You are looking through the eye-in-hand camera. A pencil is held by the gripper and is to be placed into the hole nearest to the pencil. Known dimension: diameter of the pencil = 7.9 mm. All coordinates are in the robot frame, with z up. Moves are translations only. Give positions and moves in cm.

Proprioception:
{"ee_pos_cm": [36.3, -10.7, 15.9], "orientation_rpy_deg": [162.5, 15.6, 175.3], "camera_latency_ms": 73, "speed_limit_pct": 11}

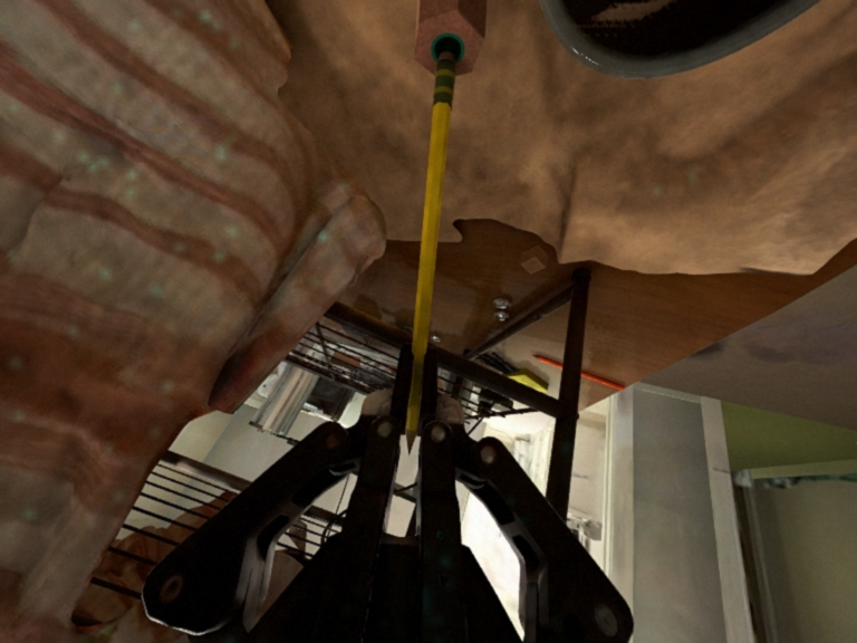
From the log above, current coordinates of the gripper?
[36.3, -10.7, 15.9]
